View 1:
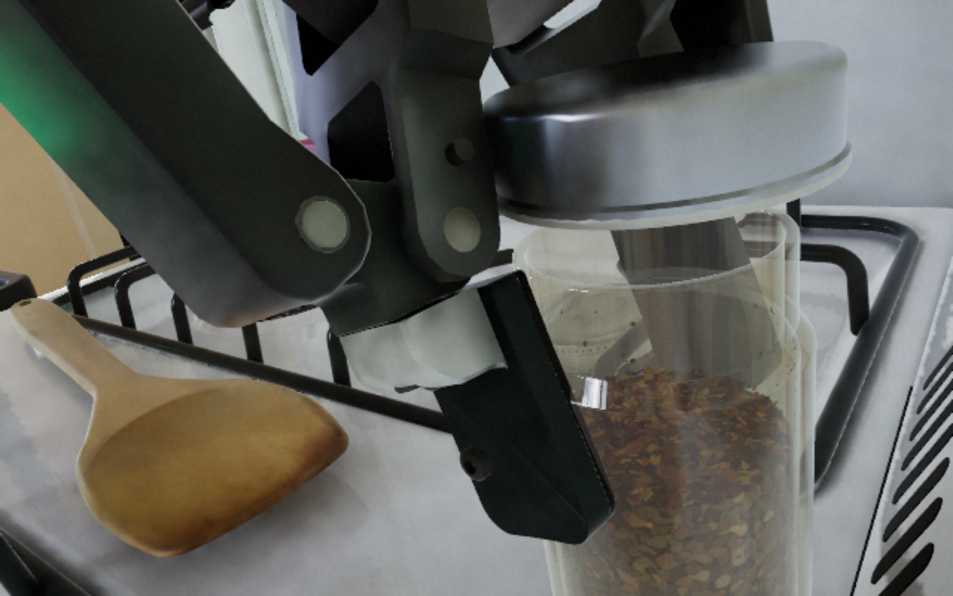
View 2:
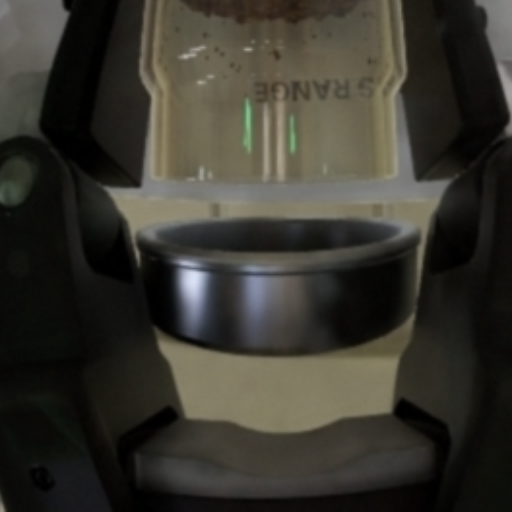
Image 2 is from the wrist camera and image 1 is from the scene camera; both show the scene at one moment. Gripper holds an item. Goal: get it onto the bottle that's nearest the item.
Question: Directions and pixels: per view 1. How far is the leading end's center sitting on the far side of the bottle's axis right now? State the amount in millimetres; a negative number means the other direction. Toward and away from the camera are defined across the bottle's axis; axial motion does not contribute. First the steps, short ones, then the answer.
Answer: View 1: leading end at [658, 176], bottle at [648, 235]
View 2: leading end at [277, 229], bottle at [273, 179]
Let g be the gap along the axis, d the offset away from view 1's camera, and s the offset to the right in view 1
s ≈ 1.9 mm
In view 1 it looks 7.7 mm out along the axis: 0.95 g + 0.32 d = 7.7
In view 2 it looks 0.6 mm across the axis (right is positive): 0.82 d + 0.58 s = 0.6
Solving: g = 8.3 mm, d = -0.6 mm
So: -0.6

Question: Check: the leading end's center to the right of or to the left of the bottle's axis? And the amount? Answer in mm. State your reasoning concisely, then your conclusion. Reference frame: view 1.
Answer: Leading end at [658, 176], bottle at [648, 235]
Gap along the axis ≈ 8.4 mm
Pushed straight on, it lands at [662, 235]
Its miss has a component of 14.1 px right
Scale that way ≈ 7.36 px/mm
Offset = 14.1 / 7.36 = 1.9 mm
So: 1.9 mm right

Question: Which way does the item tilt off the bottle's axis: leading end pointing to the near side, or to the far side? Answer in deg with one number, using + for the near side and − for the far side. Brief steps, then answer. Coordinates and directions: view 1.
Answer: If it were straight, the item would be seen about 76° from end-on
It's seen about 76° from end-on
Its tail end leans 76 - 76 = 0°
So: 0

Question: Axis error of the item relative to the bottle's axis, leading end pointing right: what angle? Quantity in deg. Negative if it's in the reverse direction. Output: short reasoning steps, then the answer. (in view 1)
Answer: Leading end at [658, 176]
10 mm back along its center line: [652, 101]
If it were straight, that would be at [653, 101]
The difference has a component of 0.7 px left
At about 8.0 px/mm, that's 0.7 / 8.0 = 0.1 mm
Its tail end leans asin(0.1 / 10) = 1° that way, so its leading end points right
So: 1
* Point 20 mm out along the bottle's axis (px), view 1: [637, 90]
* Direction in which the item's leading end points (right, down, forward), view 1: [0.17, 0.92, 0.36]
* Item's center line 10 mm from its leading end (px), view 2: [279, 287]
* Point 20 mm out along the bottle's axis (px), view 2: [275, 299]
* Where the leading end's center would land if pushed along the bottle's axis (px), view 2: [277, 179]

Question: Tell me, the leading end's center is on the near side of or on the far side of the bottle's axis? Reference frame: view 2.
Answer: Far side

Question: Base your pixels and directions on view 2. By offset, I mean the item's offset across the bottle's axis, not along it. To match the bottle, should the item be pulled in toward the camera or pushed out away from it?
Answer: Pulled in
